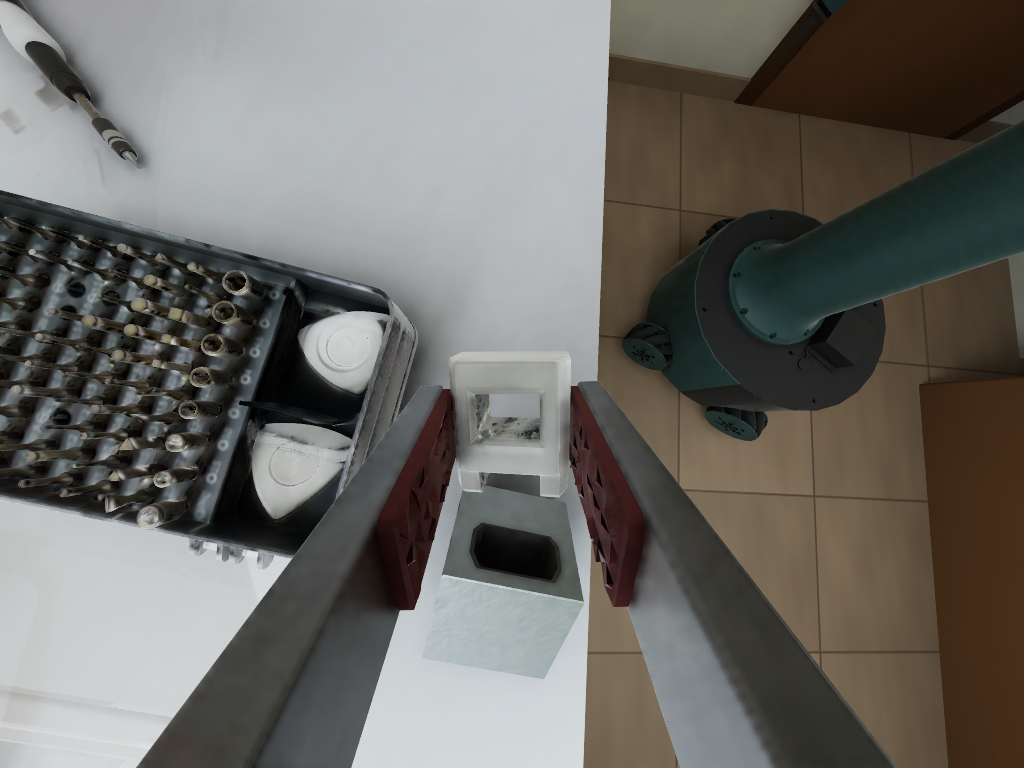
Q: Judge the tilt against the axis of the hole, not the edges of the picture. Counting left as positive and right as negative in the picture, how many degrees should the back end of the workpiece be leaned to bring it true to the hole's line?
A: -18°
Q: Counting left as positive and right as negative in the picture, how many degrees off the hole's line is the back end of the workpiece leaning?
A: 18°
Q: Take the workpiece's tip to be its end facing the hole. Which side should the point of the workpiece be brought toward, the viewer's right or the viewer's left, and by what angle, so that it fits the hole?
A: The viewer's left, 18°
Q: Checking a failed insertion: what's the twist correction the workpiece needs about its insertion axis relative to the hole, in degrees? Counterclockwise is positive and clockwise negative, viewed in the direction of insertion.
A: 8°
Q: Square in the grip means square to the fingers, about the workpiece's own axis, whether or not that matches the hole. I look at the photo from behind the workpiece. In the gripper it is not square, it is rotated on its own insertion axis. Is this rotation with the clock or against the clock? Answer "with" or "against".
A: with
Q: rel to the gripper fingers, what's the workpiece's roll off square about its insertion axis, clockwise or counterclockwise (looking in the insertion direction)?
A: clockwise
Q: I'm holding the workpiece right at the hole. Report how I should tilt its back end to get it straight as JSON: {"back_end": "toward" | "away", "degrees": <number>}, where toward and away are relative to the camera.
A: {"back_end": "toward", "degrees": 5}
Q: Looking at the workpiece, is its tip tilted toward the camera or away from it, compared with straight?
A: toward
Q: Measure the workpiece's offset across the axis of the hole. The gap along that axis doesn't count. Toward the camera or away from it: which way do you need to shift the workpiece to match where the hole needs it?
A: Away
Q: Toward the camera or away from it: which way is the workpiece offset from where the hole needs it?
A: Toward
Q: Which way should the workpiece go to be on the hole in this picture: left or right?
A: right
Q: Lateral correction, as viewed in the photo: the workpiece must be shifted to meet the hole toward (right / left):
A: Right
